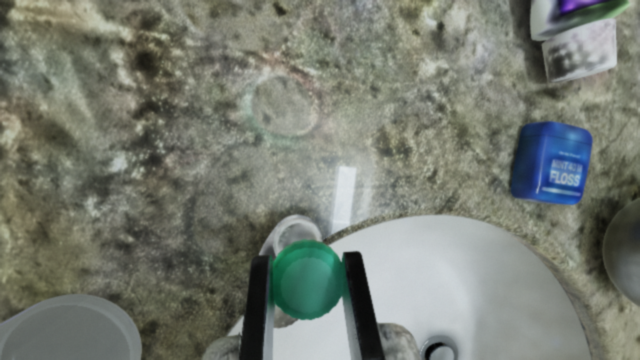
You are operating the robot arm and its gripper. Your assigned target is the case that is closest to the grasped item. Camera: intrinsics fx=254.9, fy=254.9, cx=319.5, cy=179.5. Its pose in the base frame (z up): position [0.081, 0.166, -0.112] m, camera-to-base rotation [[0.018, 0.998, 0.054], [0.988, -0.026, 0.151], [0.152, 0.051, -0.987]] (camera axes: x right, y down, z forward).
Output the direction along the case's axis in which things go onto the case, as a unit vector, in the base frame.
[0.00, 0.00, -1.00]
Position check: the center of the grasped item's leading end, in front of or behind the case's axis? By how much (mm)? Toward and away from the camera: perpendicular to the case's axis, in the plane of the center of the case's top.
behind, 4.9 mm
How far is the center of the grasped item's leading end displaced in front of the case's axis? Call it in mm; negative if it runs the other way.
-4.9
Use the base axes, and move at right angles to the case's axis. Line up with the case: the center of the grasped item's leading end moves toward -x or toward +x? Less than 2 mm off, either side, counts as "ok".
-x
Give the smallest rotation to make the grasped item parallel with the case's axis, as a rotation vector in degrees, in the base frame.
[-3, 4, 0]
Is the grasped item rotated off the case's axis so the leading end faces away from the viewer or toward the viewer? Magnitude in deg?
away, 4°
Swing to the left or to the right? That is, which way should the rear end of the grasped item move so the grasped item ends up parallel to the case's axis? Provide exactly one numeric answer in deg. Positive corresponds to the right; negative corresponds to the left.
2
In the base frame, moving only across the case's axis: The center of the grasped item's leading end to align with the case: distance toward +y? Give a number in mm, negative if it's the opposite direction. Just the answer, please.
-1.6
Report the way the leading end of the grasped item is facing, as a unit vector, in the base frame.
[0.07, 0.05, -1.00]
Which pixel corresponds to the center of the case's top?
[298, 244]
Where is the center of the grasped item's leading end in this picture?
[307, 275]
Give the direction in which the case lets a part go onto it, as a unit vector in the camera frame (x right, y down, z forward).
[-0.15, -0.05, 0.99]
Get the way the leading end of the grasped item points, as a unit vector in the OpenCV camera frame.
[-0.10, 0.02, 0.99]
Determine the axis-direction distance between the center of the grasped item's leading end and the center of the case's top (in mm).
30.0 mm
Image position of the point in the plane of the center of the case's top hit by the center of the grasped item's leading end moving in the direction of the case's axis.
[301, 252]
